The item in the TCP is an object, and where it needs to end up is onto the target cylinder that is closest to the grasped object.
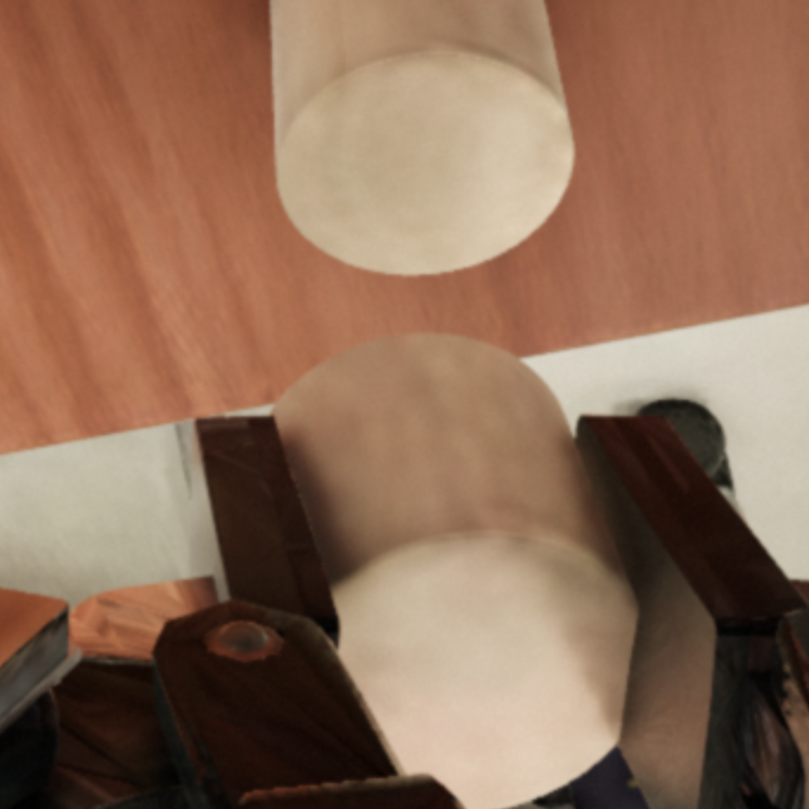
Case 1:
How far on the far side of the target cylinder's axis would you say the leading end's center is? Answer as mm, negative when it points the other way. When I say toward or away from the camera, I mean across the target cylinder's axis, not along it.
9.7
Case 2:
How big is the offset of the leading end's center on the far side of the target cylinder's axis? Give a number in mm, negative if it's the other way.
9.7
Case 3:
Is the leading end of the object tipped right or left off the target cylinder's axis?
left
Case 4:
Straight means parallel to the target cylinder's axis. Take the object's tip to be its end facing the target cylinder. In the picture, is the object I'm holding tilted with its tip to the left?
Yes
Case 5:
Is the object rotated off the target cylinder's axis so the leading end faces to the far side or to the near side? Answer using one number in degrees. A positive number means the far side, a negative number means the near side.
13
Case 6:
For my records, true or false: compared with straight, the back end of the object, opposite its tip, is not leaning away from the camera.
True
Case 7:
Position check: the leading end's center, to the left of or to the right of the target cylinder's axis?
left
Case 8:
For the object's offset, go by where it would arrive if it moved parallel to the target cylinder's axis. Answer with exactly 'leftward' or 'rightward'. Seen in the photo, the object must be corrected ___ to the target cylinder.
rightward
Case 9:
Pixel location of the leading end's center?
(408, 465)
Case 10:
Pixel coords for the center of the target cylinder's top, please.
(423, 171)
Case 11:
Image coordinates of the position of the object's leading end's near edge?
(387, 332)
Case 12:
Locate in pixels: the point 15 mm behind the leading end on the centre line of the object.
(438, 568)
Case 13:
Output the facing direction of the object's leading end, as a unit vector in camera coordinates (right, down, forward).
[0.01, -0.48, 0.87]
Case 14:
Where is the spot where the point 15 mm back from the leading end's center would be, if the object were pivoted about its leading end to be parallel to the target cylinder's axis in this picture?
(423, 598)
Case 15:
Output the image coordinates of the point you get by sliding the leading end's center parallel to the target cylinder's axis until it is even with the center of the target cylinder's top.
(384, 249)
